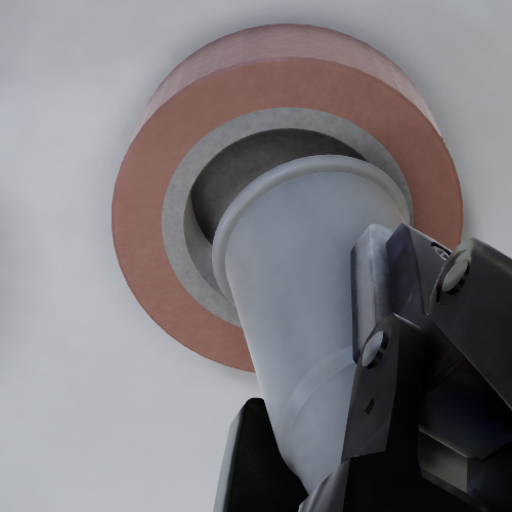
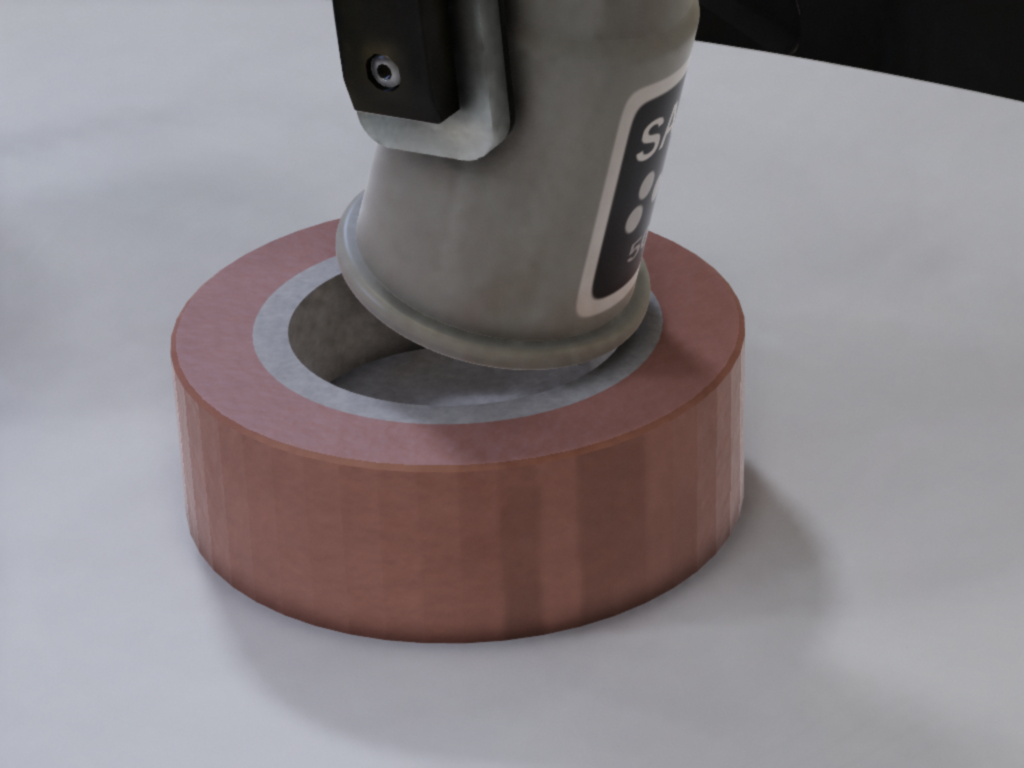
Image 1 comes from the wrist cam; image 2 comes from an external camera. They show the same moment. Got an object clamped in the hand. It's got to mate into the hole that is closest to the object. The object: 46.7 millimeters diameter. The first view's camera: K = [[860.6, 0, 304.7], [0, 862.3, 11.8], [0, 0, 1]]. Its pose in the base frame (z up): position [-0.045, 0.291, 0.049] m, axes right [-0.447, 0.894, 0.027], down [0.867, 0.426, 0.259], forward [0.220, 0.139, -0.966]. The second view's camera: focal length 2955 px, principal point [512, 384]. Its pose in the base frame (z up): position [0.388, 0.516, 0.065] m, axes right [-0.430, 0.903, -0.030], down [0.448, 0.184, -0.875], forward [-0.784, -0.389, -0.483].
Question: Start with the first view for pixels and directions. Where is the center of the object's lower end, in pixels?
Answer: [310, 236]
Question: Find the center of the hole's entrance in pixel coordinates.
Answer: [288, 225]
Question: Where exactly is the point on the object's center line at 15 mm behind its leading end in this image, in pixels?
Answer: [328, 280]
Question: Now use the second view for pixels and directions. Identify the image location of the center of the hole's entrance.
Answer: [457, 322]
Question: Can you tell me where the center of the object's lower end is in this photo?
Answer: [490, 276]
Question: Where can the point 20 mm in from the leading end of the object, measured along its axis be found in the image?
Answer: [517, 164]
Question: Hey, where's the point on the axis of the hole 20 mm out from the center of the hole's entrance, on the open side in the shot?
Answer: [452, 199]
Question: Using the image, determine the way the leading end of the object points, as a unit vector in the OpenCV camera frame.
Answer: [-0.20, 0.77, 0.61]
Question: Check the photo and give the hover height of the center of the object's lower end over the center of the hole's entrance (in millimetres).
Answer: 7.0
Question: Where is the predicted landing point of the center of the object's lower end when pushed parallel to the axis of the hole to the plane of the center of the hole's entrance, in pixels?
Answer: [492, 318]
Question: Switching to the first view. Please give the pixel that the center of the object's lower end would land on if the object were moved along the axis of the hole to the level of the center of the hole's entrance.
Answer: [309, 221]
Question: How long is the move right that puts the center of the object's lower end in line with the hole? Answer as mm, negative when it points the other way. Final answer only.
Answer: -5.2
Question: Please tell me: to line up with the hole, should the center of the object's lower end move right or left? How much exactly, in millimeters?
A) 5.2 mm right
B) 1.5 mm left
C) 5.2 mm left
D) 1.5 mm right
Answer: C
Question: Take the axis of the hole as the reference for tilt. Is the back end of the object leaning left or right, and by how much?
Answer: Right, 13°
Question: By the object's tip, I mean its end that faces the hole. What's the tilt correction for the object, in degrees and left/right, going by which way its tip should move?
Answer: 13° right
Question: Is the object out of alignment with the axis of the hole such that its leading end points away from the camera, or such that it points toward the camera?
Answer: Toward
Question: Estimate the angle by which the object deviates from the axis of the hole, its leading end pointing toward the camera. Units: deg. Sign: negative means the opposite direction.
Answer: 10
